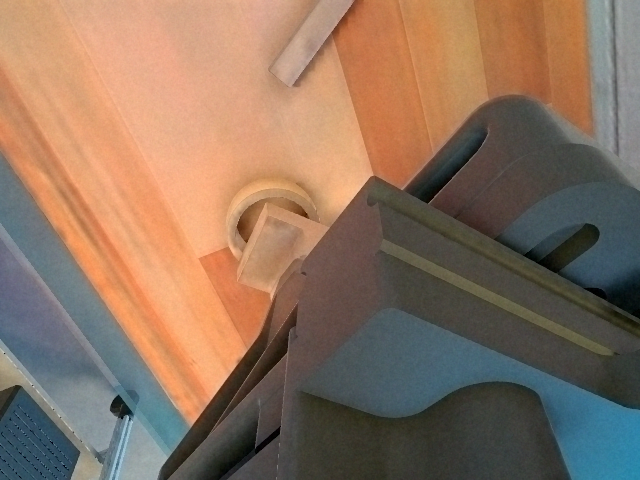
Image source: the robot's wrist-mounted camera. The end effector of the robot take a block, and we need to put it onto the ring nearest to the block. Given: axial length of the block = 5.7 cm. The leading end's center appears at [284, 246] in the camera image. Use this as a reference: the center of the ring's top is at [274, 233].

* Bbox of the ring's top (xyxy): [226, 188, 320, 275]
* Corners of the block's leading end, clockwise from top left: [266, 201], [331, 227], [300, 287], [236, 264]
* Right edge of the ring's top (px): [320, 223]
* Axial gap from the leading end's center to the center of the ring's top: 12.2 mm
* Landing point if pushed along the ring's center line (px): [281, 234]
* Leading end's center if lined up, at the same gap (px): [277, 245]

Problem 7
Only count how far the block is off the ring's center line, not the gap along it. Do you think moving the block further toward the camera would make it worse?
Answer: No

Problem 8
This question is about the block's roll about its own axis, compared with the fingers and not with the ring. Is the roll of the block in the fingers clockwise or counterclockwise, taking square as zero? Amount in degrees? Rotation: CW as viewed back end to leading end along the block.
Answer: 3° counterclockwise

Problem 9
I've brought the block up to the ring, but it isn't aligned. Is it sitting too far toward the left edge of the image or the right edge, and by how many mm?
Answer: The right edge, 2.8 mm

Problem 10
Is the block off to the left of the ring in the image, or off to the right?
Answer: It's off to the right.
